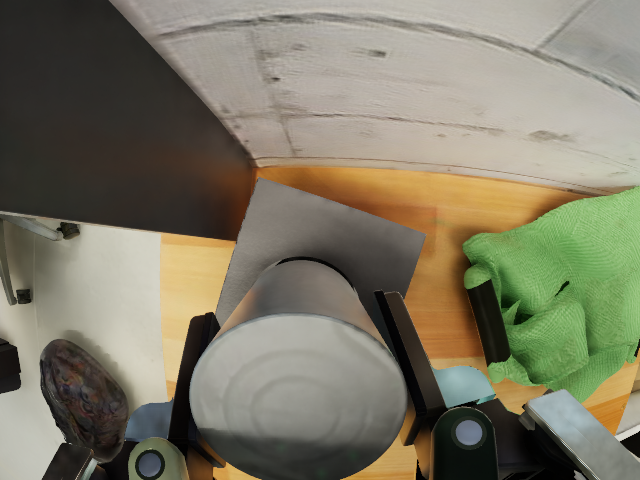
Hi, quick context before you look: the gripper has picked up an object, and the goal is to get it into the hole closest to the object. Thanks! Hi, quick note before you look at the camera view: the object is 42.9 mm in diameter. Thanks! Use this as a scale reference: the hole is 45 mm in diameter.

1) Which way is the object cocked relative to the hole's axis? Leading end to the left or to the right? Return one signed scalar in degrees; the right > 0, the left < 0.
-5

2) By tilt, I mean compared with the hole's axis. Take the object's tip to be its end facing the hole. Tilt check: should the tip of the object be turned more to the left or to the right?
right

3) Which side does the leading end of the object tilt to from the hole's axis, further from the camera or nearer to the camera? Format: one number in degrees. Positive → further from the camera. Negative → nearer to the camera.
-2

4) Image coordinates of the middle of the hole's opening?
(302, 314)

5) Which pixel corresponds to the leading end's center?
(301, 316)

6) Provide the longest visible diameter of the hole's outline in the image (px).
116

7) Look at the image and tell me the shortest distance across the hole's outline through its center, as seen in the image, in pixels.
111

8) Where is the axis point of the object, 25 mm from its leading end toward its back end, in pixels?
(300, 343)

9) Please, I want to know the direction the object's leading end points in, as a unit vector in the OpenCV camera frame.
[-0.04, -0.08, 1.00]

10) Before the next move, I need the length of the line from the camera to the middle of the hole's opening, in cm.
12.1 cm

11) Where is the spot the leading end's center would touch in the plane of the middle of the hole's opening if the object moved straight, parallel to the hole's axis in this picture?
(302, 314)

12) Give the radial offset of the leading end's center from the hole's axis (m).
0.0002
